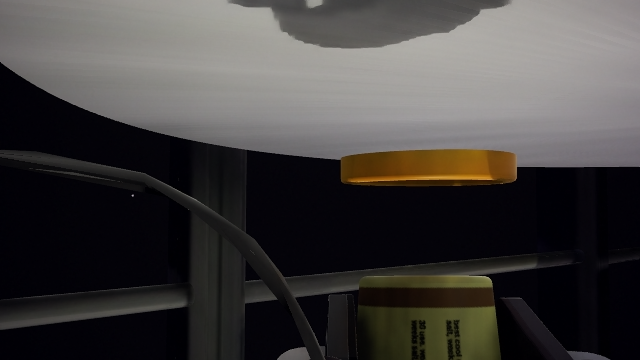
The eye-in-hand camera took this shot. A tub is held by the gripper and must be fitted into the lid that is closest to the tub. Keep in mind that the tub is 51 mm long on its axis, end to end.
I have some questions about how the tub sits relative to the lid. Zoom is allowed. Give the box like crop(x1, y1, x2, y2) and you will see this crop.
crop(300, 110, 550, 360)
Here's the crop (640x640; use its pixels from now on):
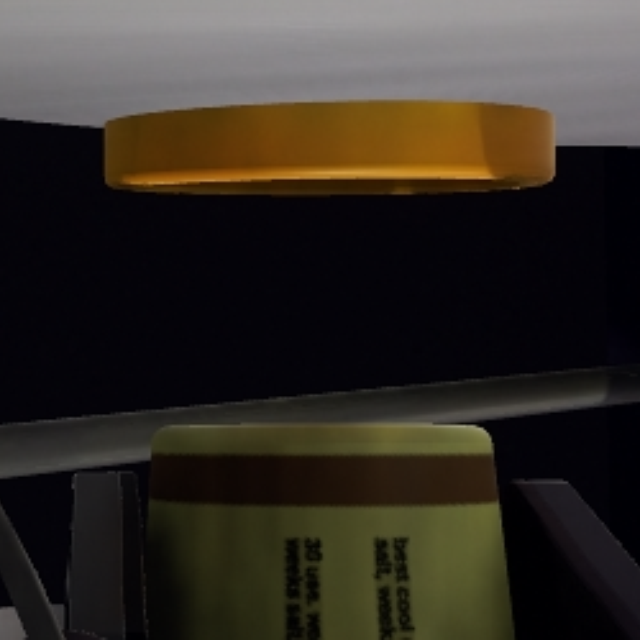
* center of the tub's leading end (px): (317, 425)
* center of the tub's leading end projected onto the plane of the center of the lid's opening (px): (316, 184)
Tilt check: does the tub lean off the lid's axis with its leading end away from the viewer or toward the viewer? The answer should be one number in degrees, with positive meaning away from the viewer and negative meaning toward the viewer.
7
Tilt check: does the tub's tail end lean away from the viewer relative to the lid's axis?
no
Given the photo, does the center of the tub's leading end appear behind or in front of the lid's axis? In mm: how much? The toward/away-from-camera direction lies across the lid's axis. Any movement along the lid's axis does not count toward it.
Can't tell exactly from this view: somewhere between 14.0 mm in front and 14.0 mm behind. I'd look again from closer, or from another side.
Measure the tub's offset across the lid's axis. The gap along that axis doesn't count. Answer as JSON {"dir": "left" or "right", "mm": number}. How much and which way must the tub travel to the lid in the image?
{"dir": "right", "mm": 0.8}
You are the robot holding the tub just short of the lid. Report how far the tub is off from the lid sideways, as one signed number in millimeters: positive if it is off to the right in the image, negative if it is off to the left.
-0.8 mm
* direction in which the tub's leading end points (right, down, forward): [0.00, -0.98, 0.18]
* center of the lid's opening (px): (323, 185)
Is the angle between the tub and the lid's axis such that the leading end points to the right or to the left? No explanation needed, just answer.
left
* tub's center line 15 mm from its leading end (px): (322, 562)
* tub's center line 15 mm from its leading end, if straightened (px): (318, 559)
